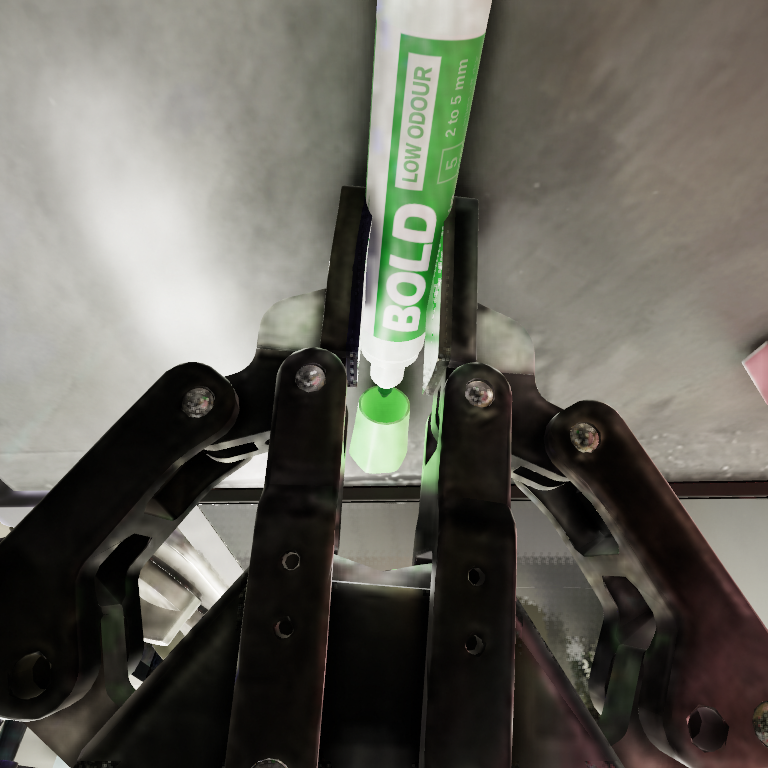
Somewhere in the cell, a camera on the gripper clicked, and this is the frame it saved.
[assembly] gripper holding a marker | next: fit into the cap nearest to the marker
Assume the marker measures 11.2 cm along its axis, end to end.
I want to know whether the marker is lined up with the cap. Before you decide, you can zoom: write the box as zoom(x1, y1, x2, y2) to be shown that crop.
zoom(340, 320, 460, 440)
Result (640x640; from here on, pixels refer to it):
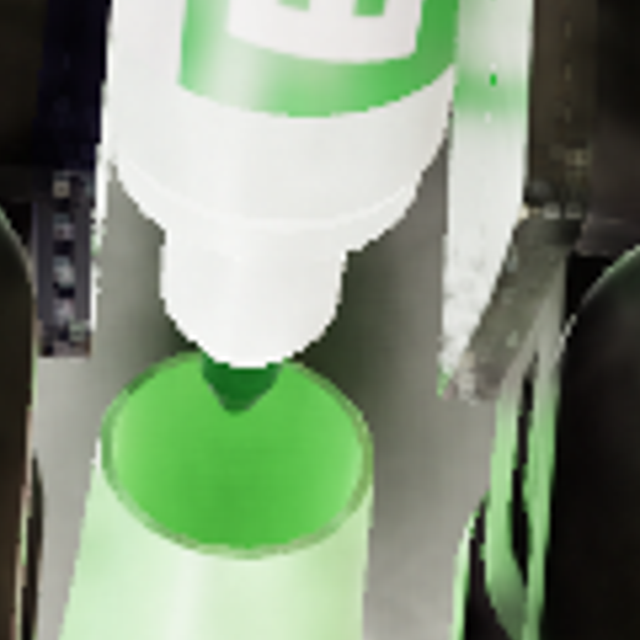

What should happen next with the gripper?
It's lined up and straight, so guide it straight in.
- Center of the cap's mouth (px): (236, 450)
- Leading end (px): (235, 404)
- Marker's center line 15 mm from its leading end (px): (259, 212)
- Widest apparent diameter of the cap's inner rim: 250 px
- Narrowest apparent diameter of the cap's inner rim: 190 px
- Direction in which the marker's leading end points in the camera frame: [-0.08, 0.67, 0.74]
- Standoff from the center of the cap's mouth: 2 mm
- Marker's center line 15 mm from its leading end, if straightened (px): (260, 210)
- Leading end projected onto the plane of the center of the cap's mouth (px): (233, 423)
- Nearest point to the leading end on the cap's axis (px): (239, 431)
